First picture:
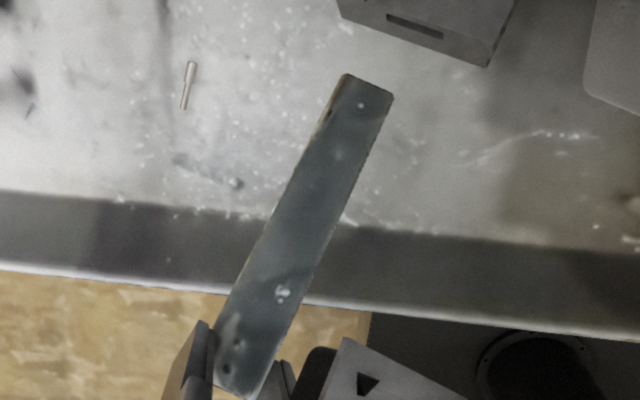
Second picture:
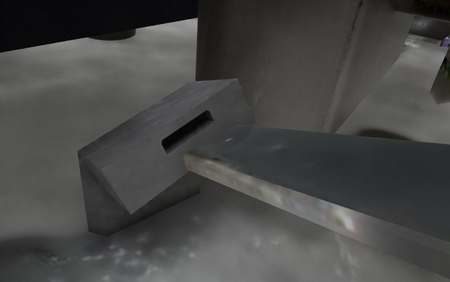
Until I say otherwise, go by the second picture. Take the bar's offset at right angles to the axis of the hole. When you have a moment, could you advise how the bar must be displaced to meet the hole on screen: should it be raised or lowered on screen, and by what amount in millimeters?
Raised, 3.3 mm

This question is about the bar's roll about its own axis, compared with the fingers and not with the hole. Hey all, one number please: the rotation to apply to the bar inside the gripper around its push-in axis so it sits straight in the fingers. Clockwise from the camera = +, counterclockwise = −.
24°

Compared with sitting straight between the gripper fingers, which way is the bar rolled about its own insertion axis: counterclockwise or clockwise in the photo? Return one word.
counterclockwise

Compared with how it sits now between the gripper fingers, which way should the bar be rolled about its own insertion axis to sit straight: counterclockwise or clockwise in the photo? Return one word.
clockwise

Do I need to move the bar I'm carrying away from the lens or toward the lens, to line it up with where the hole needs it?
I need to move it away from the lens.

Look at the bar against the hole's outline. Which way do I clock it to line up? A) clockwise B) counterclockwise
B
